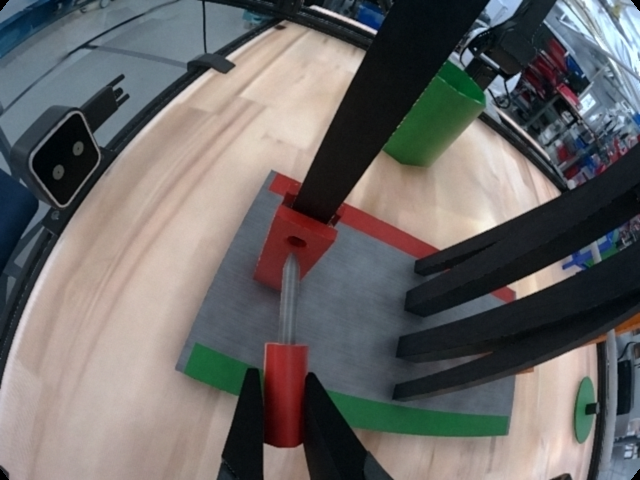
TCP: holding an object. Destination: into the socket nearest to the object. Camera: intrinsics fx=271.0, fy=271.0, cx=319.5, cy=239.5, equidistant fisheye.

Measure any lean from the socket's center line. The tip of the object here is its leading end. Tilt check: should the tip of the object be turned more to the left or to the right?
right

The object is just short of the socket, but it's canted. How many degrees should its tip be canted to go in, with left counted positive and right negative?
-16°

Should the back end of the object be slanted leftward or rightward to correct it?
It should be slanted leftward.

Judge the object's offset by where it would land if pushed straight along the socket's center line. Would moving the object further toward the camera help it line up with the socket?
Yes

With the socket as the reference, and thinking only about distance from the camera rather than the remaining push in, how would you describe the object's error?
Further from the camera than the target

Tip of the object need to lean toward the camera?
No
